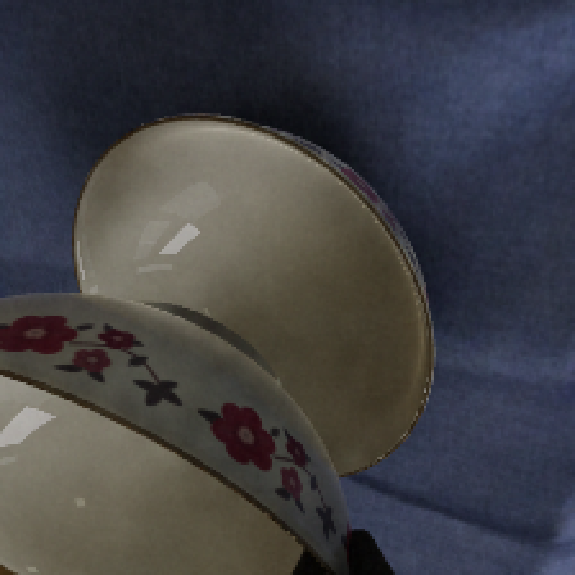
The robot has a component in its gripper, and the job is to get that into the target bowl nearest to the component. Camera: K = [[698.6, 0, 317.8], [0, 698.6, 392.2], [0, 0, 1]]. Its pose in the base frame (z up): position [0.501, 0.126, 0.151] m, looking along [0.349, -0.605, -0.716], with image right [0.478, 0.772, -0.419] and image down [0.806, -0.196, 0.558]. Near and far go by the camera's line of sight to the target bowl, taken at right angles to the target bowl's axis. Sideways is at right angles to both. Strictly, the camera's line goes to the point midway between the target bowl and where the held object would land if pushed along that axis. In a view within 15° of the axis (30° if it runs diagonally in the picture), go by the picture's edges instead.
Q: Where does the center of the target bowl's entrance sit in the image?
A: (237, 325)

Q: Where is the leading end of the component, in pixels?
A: (193, 374)

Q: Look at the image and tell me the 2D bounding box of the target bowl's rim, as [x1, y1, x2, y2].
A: [79, 125, 425, 476]

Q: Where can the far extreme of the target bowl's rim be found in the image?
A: (154, 407)

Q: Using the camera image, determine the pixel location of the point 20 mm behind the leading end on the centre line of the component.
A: (145, 456)

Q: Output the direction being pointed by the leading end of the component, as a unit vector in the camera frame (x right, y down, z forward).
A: [0.33, -0.75, 0.57]

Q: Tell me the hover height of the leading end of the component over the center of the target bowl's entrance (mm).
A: 24.0

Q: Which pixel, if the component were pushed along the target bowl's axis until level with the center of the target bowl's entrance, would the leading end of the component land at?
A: (253, 315)

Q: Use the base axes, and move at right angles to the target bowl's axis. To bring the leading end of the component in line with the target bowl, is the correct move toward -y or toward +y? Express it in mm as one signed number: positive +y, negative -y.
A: -5.5

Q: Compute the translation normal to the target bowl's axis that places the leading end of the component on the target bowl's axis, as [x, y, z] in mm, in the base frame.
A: [0.9, -5.5, 0.0]

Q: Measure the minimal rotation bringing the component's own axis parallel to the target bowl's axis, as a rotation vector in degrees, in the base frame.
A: [-3, -14, 0]

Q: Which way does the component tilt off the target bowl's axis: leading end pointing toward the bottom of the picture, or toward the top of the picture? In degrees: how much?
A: 13° up

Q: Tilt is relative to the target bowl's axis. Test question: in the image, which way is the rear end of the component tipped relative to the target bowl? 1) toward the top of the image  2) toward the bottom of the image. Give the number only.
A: 2

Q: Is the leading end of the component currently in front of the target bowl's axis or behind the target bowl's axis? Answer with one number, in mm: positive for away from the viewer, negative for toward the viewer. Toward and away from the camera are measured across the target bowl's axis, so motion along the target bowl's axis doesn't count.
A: -5.5

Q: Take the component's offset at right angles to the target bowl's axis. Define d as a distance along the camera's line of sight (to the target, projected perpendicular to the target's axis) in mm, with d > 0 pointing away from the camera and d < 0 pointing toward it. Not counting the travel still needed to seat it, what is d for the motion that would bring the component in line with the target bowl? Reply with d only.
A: 5.5
